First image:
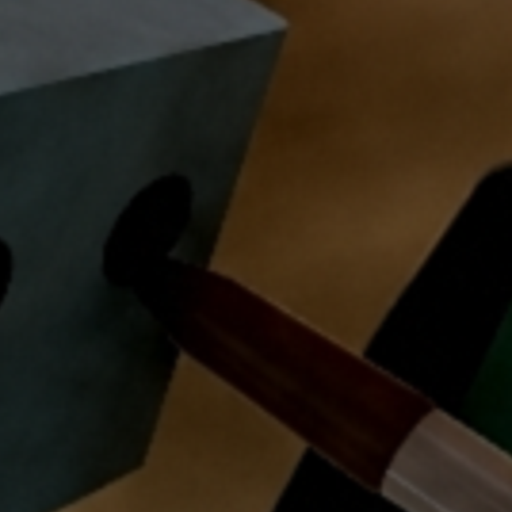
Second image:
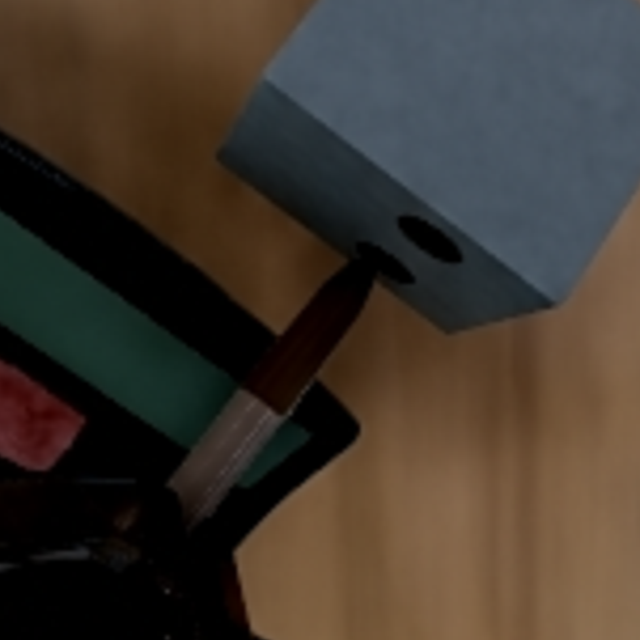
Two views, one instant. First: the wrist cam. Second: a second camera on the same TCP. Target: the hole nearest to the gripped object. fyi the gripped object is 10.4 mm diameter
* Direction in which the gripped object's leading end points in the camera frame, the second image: [0.60, -0.79, 0.16]
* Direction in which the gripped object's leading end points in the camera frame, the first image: [-0.81, -0.52, 0.27]
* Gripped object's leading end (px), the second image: (374, 255)
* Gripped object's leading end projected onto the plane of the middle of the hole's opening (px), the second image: (376, 252)
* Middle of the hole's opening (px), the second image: (384, 263)
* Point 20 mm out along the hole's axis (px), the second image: (325, 349)
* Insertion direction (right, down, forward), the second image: [0.55, -0.81, 0.22]
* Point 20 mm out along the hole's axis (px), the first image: (301, 335)

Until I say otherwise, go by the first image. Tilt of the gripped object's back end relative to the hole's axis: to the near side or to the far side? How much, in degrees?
4° to the far side

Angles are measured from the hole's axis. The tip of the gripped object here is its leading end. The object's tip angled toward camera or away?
toward
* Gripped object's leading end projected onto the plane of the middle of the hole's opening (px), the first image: (126, 259)
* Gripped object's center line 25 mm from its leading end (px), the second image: (292, 362)

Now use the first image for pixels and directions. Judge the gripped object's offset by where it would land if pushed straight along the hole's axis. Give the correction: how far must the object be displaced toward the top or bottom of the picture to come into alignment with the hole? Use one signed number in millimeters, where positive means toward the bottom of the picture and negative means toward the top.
-4 mm

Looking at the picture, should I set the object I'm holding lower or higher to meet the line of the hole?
higher
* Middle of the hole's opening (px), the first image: (148, 230)
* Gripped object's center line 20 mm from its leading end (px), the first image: (291, 371)
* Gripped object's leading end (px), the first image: (132, 263)

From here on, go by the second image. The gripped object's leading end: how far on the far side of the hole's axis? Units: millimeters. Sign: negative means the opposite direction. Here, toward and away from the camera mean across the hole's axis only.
-3
